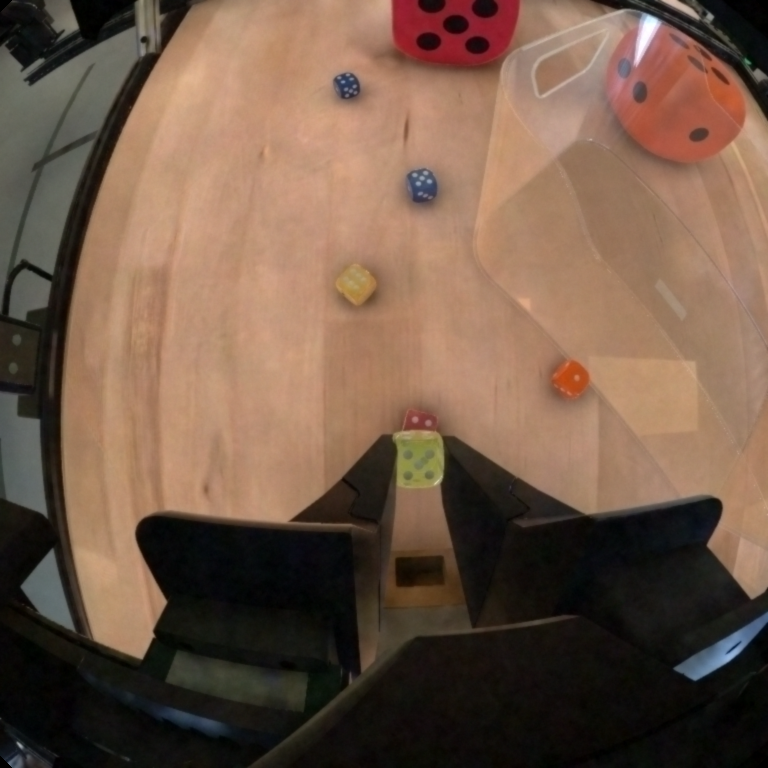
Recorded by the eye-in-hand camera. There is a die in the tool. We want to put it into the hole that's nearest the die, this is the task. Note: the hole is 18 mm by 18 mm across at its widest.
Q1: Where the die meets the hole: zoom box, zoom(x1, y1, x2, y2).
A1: zoom(260, 400, 540, 680)
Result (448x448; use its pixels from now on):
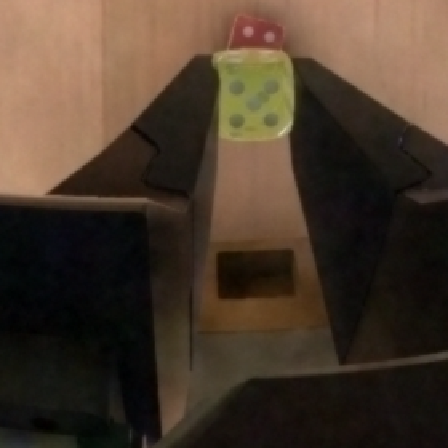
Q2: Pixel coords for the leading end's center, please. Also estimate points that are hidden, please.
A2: (250, 128)
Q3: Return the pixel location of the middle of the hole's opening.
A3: (257, 272)
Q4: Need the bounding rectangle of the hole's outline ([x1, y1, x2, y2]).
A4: [216, 248, 303, 299]
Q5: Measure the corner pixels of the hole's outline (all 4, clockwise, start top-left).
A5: (216, 251), (293, 248), (303, 294), (216, 299)
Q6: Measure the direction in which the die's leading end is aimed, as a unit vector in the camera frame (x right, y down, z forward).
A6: [0.02, 1.00, 0.08]
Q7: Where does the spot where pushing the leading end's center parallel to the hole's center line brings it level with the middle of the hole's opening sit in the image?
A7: (251, 289)
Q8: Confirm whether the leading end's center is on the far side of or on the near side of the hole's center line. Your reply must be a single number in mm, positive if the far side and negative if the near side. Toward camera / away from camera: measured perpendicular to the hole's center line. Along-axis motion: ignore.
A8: -6
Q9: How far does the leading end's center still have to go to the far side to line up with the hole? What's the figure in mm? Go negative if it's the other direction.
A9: 6
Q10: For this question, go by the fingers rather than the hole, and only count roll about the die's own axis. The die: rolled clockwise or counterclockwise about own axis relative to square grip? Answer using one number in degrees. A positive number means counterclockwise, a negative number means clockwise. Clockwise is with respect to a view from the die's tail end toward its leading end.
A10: -1
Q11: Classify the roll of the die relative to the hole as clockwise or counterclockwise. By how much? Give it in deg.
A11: counterclockwise, 1°
